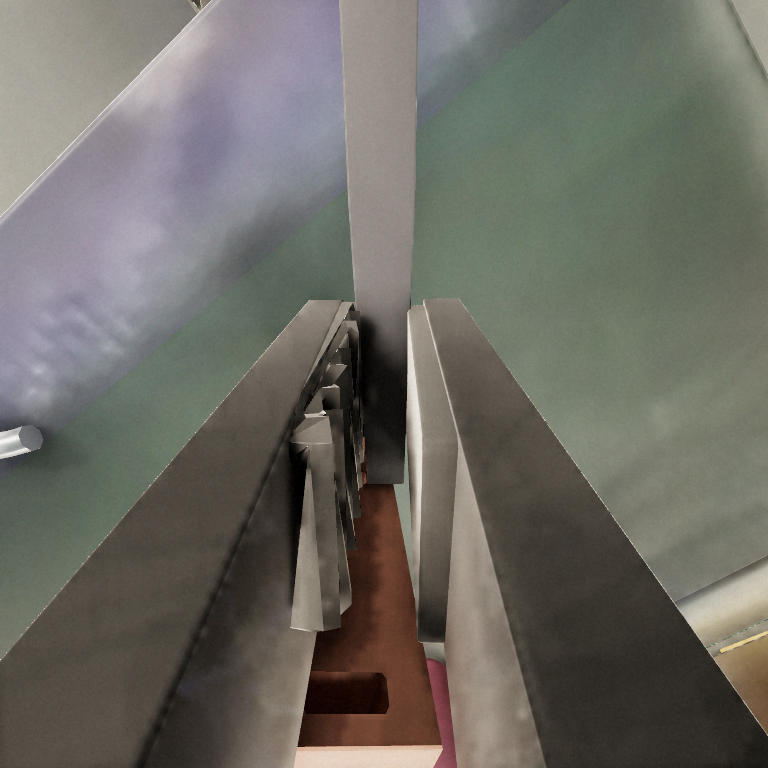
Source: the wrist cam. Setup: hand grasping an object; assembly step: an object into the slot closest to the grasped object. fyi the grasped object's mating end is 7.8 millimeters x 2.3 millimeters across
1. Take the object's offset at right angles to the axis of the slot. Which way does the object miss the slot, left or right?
right
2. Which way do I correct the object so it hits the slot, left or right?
left
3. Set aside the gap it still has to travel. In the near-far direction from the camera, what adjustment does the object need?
Move it farther from the camera.
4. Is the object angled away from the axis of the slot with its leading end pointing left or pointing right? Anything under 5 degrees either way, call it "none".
Right
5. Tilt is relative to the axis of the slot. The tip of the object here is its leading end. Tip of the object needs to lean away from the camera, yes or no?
Yes
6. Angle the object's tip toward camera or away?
away
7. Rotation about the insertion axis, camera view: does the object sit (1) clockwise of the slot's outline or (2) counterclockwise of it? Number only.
1
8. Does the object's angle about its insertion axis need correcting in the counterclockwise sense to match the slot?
Yes.
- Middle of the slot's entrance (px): [341, 474]
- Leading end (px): [385, 481]
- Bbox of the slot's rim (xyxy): [316, 465, 366, 484]
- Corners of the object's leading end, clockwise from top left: [367, 479], [403, 479], [404, 484], [366, 484]
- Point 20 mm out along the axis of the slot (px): [360, 384]
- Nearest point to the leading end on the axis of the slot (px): [342, 468]
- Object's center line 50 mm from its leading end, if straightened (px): [459, 207]
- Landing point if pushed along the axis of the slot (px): [383, 487]
